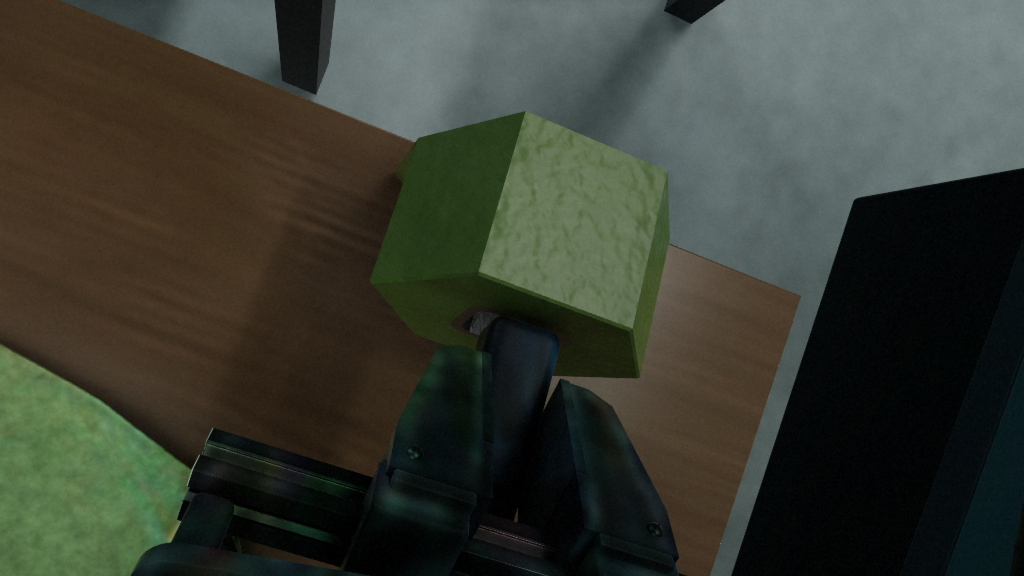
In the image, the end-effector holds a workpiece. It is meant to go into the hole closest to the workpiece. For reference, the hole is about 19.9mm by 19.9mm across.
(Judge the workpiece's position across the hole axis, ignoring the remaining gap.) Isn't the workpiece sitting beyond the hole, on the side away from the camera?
No

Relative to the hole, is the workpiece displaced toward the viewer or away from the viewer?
Toward the viewer

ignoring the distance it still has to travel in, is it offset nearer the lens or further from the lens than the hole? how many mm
nearer the lens, 13 mm

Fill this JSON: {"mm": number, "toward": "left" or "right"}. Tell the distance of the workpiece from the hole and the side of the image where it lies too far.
{"mm": 2, "toward": "right"}
